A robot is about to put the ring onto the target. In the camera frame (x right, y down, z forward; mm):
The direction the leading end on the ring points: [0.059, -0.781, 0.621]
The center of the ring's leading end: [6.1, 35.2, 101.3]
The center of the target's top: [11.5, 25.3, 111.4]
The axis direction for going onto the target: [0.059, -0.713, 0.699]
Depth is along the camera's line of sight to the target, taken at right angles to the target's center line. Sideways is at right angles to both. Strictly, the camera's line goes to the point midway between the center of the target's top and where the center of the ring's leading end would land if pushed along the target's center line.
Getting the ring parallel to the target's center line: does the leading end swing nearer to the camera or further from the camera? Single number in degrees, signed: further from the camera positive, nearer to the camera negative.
6
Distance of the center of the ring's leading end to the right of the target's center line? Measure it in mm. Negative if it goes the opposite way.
-4.6
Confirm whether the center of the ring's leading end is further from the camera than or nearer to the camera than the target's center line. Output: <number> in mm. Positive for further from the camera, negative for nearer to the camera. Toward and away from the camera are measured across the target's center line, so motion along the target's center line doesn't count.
-0.5
